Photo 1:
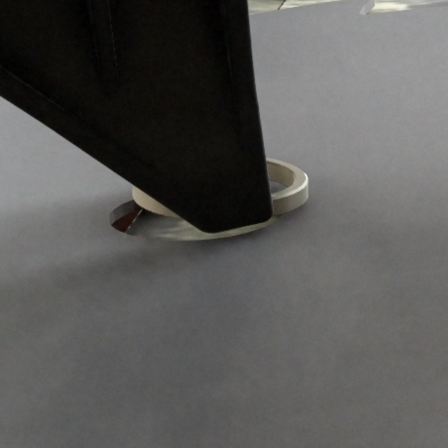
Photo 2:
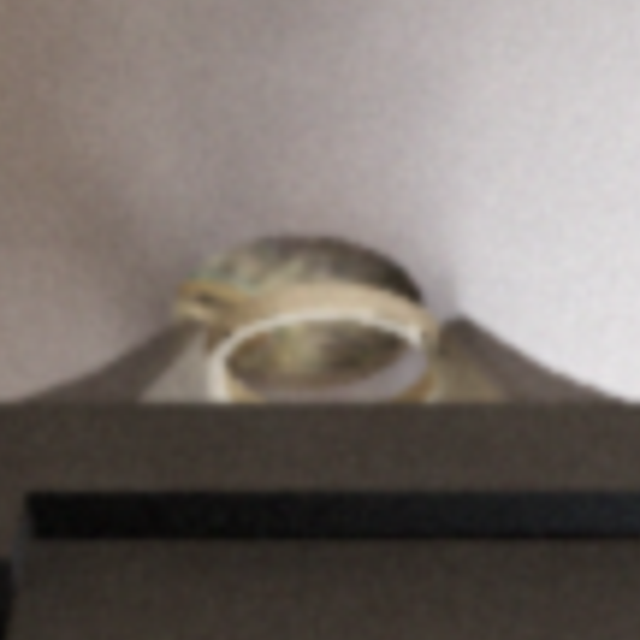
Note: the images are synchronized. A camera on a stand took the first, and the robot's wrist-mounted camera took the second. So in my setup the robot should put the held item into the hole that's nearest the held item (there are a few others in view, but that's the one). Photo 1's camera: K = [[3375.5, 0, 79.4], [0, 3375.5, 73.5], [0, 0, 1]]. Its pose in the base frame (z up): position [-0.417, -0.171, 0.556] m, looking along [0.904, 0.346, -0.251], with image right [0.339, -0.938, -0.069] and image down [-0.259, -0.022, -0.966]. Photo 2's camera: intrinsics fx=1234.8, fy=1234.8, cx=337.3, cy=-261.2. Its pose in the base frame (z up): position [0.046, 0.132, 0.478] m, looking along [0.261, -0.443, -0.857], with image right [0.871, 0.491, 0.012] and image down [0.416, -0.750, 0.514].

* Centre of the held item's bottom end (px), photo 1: (220, 196)
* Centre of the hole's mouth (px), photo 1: (196, 213)
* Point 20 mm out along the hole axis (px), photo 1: (189, 101)
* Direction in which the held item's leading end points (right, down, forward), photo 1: [0.01, 0.97, 0.25]
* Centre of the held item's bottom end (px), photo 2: (326, 353)
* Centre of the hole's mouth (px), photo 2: (299, 316)
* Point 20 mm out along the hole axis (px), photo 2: (296, 486)
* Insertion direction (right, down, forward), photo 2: [-0.01, -0.51, 0.86]
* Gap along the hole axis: 1.6 mm
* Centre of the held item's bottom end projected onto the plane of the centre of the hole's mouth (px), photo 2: (326, 341)
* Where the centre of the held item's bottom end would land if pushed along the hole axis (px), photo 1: (221, 205)

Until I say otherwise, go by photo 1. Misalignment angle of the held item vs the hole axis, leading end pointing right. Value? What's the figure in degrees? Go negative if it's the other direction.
-3

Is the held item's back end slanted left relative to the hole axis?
No

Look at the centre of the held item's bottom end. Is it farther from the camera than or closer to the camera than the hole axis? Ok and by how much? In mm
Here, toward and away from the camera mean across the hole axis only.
Farther, 4.1 mm

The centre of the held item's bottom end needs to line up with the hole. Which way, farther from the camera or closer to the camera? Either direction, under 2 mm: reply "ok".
Closer

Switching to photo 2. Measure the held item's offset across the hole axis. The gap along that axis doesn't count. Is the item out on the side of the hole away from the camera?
Yes
